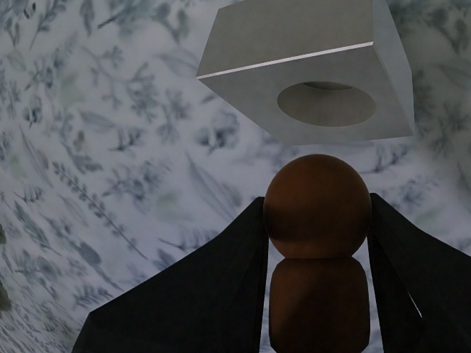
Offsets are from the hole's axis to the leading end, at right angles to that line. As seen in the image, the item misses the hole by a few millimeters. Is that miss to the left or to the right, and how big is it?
To the left, 2.0 mm

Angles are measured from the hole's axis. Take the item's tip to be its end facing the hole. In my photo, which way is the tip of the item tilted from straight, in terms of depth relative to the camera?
Toward the camera

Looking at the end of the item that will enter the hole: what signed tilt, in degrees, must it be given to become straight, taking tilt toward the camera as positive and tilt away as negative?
-2°

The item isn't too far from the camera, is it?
Yes, it is.

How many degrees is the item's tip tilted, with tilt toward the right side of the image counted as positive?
-7°

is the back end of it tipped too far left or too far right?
right

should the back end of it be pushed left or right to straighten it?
left
